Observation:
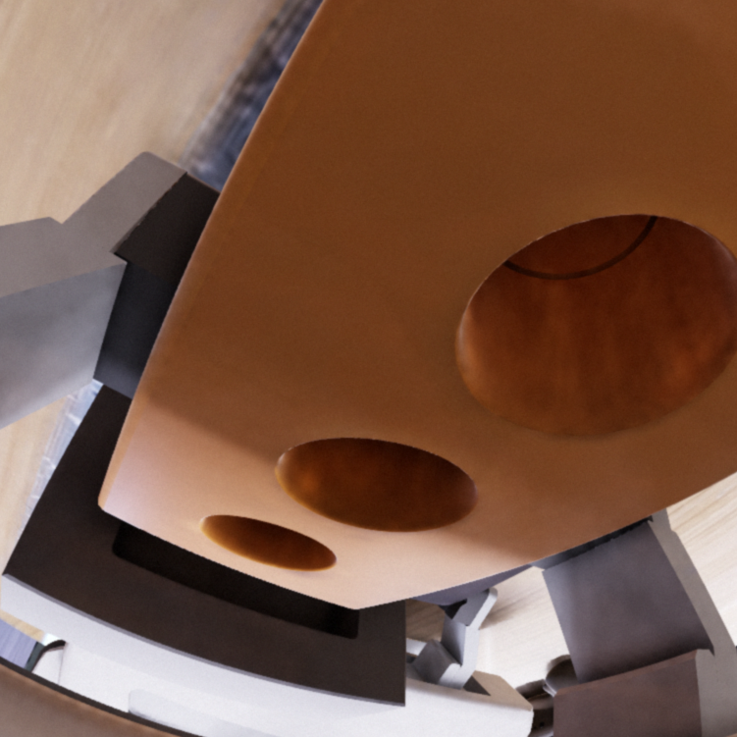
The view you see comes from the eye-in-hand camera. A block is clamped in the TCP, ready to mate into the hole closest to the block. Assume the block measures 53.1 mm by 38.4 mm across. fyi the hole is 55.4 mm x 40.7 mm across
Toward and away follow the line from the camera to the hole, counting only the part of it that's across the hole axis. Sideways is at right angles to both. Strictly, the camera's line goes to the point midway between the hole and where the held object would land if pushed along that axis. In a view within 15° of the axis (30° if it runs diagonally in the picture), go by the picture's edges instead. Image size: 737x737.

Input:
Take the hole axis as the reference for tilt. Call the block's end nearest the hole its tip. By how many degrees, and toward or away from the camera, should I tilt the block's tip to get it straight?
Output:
11 degrees, toward the camera.

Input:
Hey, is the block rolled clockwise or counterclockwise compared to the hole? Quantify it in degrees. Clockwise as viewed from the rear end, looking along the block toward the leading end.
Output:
clockwise, 1°

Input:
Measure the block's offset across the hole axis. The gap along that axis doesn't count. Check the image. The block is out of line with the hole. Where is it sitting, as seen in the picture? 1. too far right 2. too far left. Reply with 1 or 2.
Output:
2

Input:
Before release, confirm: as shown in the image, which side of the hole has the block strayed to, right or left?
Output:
Left

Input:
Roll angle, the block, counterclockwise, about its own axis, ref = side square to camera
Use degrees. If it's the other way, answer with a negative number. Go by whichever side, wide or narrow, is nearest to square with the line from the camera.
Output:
29

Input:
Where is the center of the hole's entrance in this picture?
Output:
(257, 524)

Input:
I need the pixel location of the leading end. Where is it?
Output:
(259, 481)

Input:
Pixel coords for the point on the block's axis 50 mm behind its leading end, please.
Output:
(407, 355)

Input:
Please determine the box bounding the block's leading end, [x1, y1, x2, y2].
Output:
[95, 348, 384, 611]

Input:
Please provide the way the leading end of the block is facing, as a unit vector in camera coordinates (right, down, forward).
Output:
[-0.49, 0.59, 0.64]

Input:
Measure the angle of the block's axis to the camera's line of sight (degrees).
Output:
28°

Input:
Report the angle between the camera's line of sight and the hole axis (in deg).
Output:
36°

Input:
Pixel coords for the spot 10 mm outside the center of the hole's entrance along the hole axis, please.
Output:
(278, 506)

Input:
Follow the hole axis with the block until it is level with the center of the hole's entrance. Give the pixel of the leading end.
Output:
(229, 510)

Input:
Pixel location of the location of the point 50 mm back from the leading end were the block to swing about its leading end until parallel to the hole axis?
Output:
(420, 311)

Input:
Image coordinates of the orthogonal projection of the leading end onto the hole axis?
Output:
(289, 496)

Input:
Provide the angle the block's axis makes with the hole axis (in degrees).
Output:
12°
